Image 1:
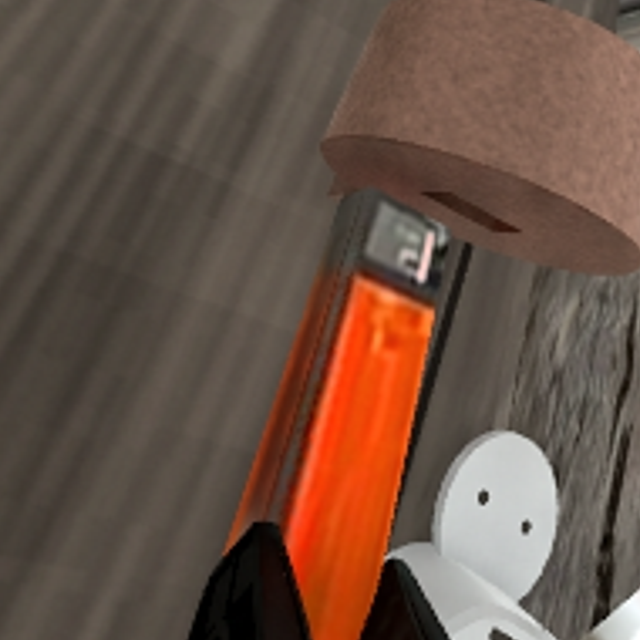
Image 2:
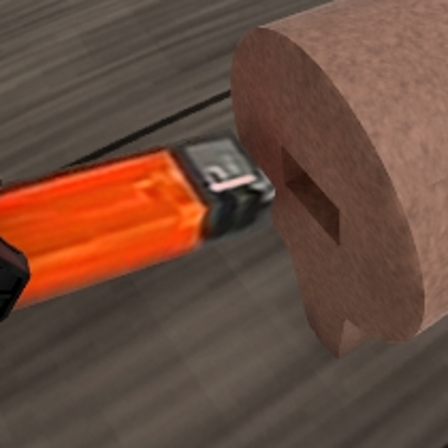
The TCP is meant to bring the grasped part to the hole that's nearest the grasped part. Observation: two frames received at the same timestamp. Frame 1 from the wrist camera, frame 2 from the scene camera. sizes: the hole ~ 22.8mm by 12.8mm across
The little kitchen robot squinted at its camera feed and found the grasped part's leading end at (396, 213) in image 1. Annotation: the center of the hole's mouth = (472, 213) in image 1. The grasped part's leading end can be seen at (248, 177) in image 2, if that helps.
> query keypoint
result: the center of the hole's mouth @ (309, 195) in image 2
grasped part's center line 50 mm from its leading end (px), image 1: (322, 491)
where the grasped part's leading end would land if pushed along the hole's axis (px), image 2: (273, 164)
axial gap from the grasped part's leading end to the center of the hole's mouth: 7 mm
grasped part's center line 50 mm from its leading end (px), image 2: (42, 235)
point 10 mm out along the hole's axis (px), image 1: (458, 256)
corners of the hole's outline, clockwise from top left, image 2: (281, 143), (339, 210), (340, 247), (284, 183)
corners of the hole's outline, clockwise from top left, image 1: (418, 192), (449, 191), (527, 234), (492, 231)
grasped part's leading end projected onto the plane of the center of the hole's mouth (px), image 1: (407, 183)
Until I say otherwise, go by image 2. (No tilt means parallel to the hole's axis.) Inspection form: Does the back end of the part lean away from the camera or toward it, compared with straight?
The back end leans 10° toward the camera.
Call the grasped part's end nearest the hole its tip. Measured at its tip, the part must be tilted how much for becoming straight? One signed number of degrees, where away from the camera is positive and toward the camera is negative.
-10°
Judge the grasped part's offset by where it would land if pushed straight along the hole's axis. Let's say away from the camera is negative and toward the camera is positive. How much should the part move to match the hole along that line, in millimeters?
+13 mm
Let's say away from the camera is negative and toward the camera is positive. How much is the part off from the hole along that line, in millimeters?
-13 mm
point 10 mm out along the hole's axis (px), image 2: (271, 215)
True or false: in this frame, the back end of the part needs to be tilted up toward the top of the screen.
False
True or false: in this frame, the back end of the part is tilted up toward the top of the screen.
True
